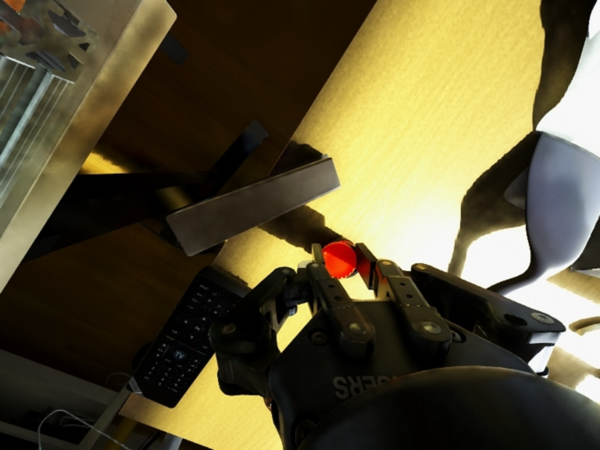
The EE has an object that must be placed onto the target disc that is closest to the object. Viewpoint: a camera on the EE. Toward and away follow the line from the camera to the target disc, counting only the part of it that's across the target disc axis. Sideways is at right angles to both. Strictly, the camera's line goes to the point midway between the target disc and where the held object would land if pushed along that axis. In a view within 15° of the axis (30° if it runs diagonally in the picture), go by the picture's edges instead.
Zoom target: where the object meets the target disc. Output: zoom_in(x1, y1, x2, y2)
zoom_in(280, 200, 390, 310)
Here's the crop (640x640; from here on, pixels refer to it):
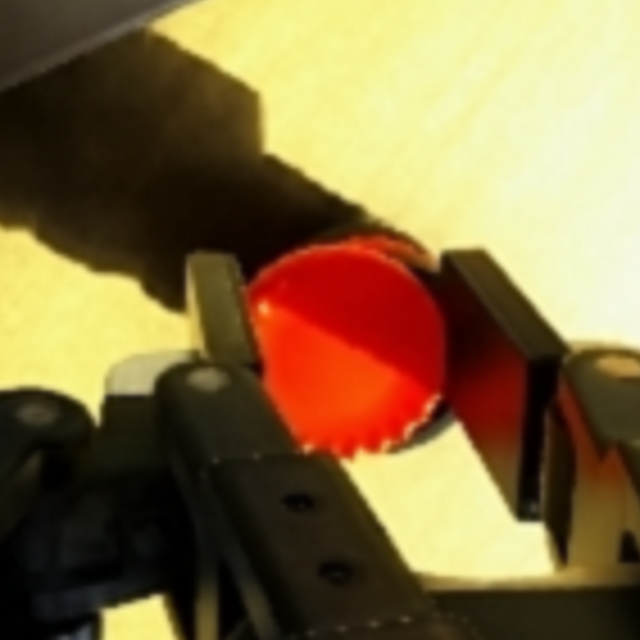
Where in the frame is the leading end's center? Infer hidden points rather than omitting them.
[331, 345]
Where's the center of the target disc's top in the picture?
[383, 363]
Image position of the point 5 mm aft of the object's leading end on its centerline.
[337, 358]
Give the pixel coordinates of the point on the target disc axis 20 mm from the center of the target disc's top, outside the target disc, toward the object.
[421, 430]
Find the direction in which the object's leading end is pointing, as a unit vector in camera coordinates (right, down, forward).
[-0.01, -0.21, 0.98]
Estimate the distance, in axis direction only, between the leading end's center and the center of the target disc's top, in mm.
3 mm
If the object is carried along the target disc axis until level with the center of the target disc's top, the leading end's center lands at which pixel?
[327, 337]
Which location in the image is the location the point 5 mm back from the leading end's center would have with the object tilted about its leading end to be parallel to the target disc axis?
[338, 360]
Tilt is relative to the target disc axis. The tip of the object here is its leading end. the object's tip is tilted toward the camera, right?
no
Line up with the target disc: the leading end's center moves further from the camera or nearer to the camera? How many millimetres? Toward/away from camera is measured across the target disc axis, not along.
Further, 8 mm
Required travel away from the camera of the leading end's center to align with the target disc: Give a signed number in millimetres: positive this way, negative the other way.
8
